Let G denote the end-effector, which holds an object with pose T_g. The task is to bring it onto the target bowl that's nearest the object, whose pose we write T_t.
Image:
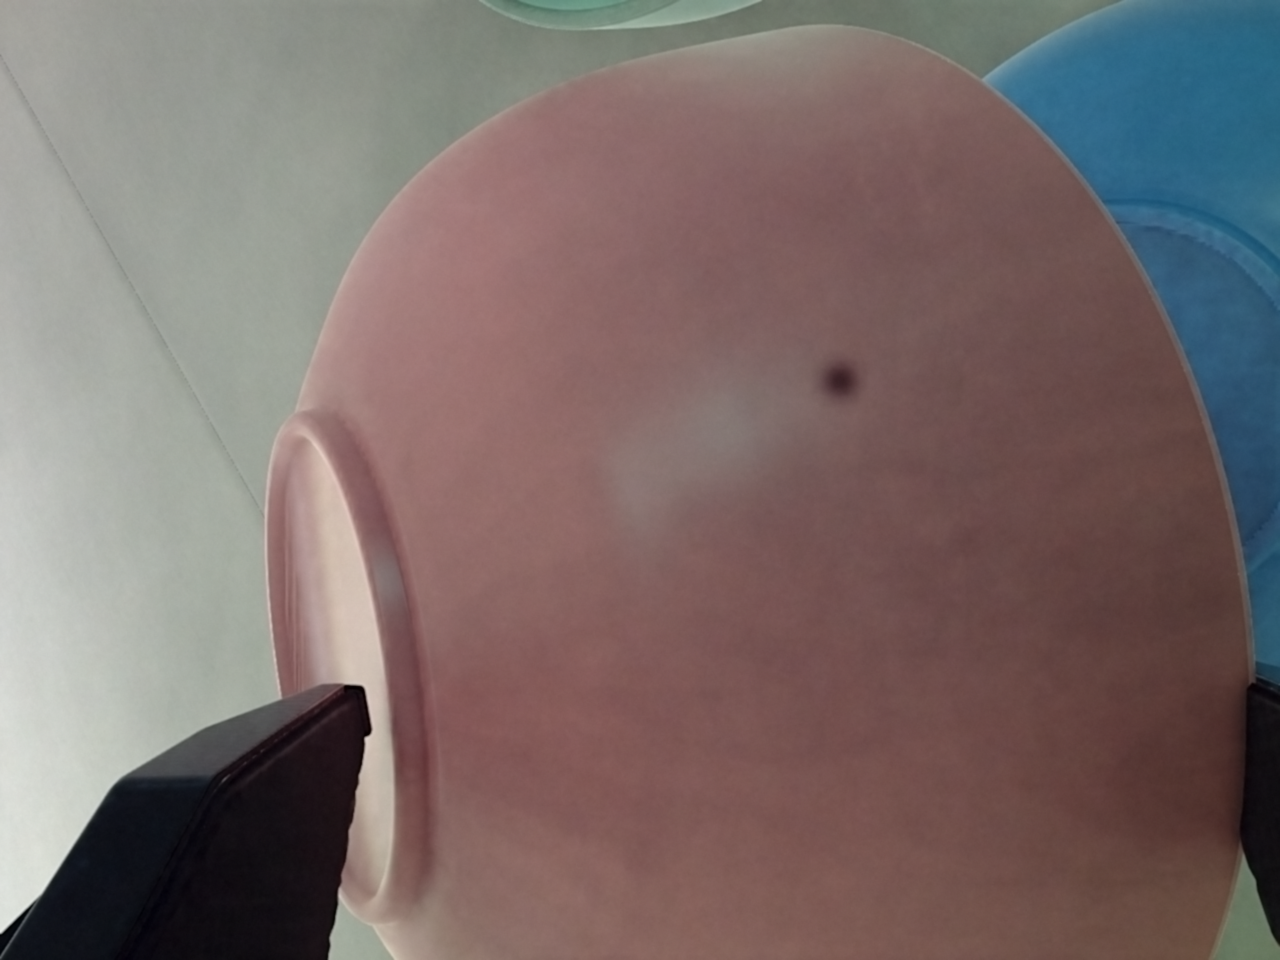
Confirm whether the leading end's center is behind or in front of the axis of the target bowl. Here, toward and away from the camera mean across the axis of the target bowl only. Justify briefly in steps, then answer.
Leading end at [776, 582], target bowl at [1096, 411]
Gap along the axis ≈ 31.2 mm
Pushed straight on, it lands at [895, 550]
Its miss has a component of 226.3 px away from the viewer
Scale that way ≈ 6.82 px/mm
Offset = 226.3 / 6.82 = 33.2 mm
So: Behind

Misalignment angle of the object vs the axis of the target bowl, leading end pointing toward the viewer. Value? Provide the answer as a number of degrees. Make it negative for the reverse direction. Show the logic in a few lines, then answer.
Leading end at [776, 582]
50 mm back along its center line: [395, 651]
If it were straight, that would be at [483, 662]
The difference has a component of 111.9 px away from the viewer
At about 6.19 px/mm, that's 111.9 / 6.19 = 18.1 mm
Its tail end leans asin(18.1 / 50) = 21° that way, so its leading end points toward the viewer
So: 21
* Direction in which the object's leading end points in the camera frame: [0.88, -0.11, 0.47]
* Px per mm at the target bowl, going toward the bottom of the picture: 7.7
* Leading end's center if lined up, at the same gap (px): [995, 423]
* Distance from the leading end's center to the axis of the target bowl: 35.7 mm
